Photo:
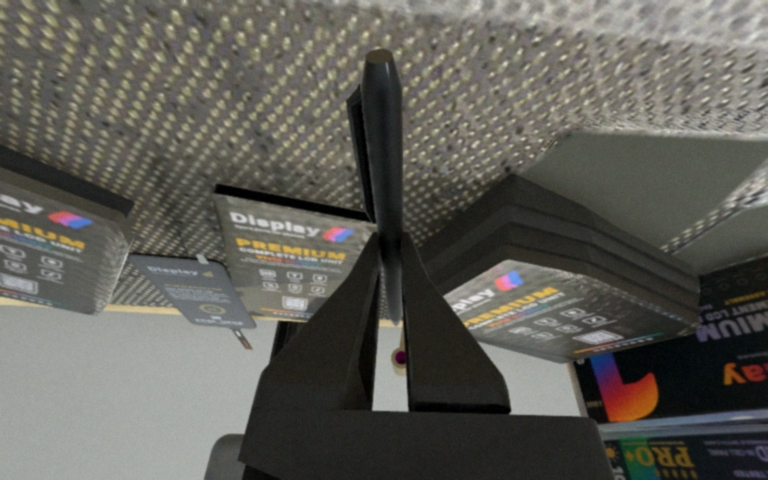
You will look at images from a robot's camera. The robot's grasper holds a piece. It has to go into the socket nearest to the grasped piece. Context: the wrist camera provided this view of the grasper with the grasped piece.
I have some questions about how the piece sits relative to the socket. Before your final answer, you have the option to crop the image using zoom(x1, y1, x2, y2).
zoom(360, 300, 460, 400)
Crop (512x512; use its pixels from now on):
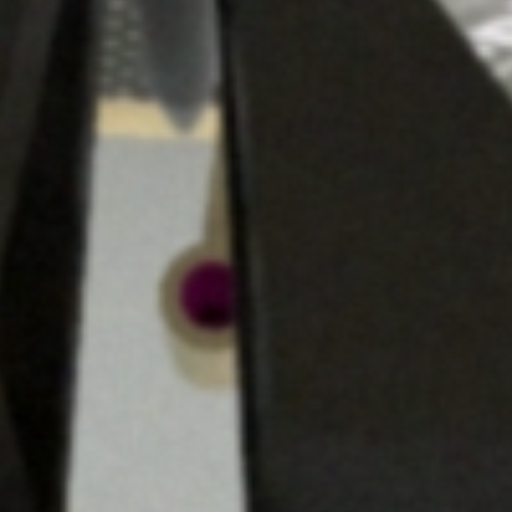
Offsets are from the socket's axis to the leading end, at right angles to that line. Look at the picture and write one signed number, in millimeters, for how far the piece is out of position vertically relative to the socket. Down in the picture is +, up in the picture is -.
+2.4 mm
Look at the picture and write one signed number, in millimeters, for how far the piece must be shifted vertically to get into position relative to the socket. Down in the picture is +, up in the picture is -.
-2.4 mm
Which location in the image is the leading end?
(185, 130)
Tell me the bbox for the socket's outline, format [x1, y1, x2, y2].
[183, 265, 242, 325]
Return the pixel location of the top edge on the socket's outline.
(212, 265)
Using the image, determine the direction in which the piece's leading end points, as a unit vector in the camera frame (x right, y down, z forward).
[0.05, 0.54, 0.84]
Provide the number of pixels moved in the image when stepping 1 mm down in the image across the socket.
6.0
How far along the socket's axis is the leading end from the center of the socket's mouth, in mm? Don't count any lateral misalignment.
Hard to tell when looking along the axis: about 81 to 113 mm. A side view would help.
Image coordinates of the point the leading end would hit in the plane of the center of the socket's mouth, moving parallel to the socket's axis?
(202, 310)
